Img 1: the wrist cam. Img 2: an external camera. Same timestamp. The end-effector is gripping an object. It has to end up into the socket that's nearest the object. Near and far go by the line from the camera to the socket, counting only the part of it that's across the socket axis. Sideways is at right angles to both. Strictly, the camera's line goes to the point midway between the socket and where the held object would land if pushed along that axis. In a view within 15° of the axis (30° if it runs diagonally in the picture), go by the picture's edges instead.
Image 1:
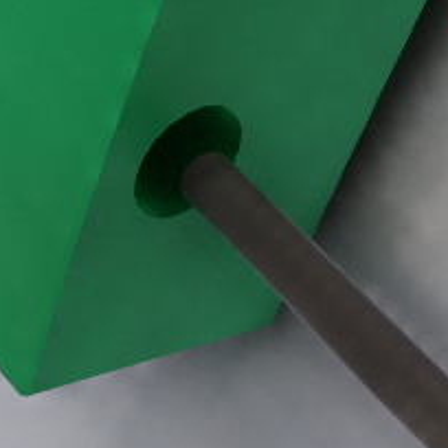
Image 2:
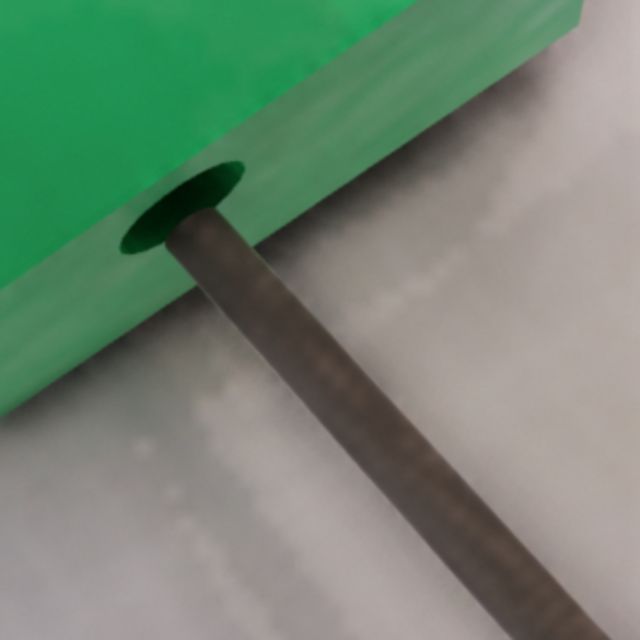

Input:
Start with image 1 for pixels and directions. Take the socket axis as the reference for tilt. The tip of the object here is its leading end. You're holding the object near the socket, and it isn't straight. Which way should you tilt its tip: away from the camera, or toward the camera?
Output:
toward
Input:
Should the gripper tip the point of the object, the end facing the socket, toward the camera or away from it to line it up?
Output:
Toward the camera
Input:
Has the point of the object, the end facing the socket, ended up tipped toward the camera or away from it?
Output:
Away from it
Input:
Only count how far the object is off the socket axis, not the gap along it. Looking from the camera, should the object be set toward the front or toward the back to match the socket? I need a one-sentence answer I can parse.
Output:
It should be set toward the front.
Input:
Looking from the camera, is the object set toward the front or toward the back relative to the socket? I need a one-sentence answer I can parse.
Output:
It is set toward the back.
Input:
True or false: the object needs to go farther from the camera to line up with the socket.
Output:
False
